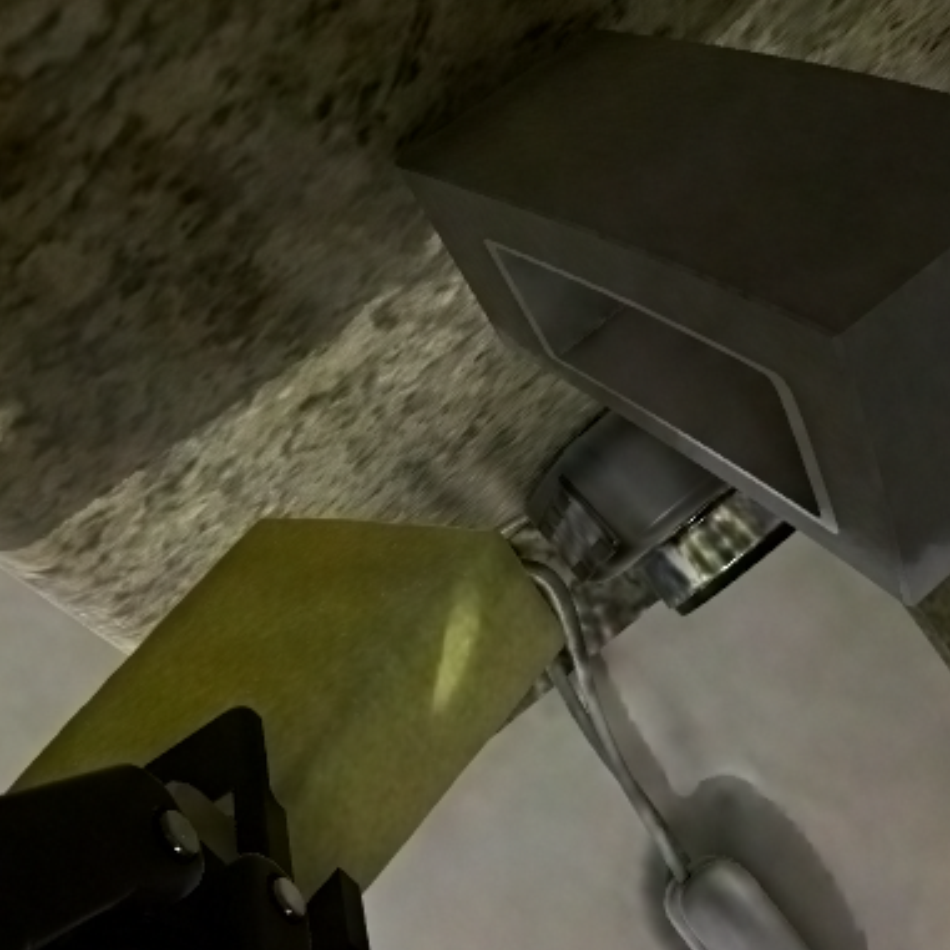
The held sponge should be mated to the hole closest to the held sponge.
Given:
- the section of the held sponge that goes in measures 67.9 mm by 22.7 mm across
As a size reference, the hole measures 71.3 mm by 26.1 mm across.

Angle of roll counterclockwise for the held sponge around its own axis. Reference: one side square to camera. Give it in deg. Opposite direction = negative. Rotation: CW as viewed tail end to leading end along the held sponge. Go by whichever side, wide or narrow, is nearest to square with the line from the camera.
-29
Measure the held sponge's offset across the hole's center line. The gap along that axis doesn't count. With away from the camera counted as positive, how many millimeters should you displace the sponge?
-24 mm
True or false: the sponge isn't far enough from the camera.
False
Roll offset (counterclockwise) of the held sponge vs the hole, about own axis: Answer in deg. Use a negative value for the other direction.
10
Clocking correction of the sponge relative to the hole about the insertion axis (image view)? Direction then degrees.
CW 10 deg
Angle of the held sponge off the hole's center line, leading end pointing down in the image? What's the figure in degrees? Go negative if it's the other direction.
-8
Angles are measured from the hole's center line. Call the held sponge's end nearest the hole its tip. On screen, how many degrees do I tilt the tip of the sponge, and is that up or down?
8°, down
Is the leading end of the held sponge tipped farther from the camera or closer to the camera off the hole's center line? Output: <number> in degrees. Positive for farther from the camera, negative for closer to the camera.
21
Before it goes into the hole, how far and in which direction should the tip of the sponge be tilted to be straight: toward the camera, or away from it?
21° toward the camera
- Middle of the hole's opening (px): (643, 363)
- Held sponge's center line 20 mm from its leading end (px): (325, 648)
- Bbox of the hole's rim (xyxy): [492, 243, 823, 521]
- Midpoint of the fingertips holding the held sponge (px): (248, 796)
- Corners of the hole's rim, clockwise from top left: (492, 243), (774, 376), (823, 521), (554, 356)
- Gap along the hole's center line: 47 mm
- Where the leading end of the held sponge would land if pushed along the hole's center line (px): (613, 397)
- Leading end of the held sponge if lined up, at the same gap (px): (405, 550)
